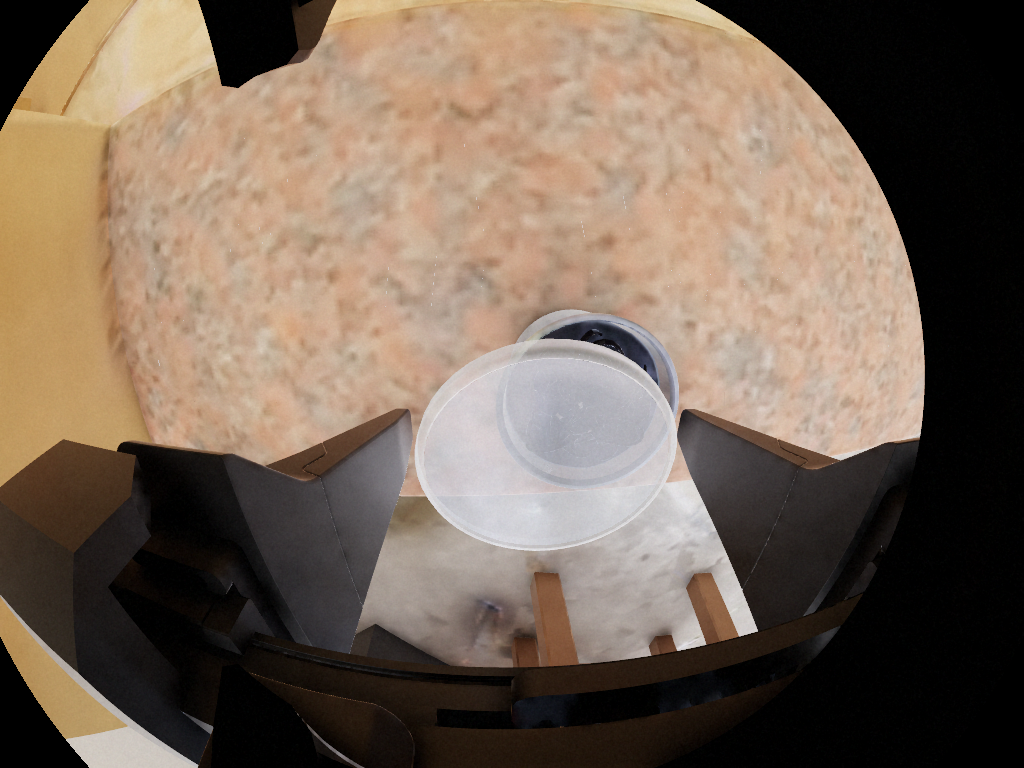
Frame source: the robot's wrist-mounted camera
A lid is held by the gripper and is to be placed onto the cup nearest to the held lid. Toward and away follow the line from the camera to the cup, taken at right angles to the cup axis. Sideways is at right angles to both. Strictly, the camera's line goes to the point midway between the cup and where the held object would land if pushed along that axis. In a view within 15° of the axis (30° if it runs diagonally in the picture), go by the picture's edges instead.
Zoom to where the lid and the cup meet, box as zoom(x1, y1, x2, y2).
zoom(300, 90, 800, 590)
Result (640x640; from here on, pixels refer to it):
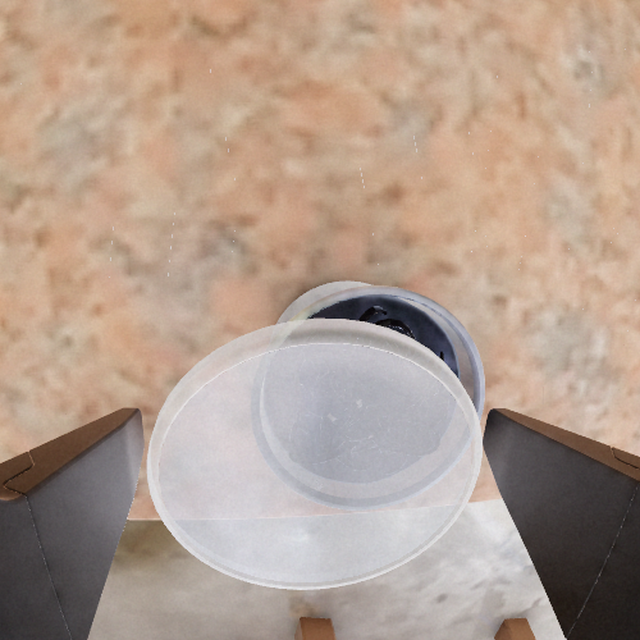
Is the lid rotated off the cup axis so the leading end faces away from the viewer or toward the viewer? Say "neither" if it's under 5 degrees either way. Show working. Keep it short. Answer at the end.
If it were straight, the lid would be seen about 31° from end-on
It's seen about 41° from end-on
Its tail end leans 41 - 31 = 10° away from the viewer, so its leading end points toward the viewer
Answer: Toward
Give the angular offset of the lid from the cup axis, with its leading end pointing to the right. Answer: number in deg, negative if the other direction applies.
4
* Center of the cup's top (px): (373, 409)
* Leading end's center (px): (316, 472)
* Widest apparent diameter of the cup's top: 243 px
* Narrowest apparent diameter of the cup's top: 217 px
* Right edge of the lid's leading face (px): (474, 418)
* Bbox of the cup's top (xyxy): [251, 286, 486, 511]
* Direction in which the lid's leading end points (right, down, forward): [-0.02, -0.50, 0.87]
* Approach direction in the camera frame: [-0.03, -0.33, 0.94]
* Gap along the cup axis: 38.1 mm
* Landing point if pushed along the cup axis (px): (303, 411)
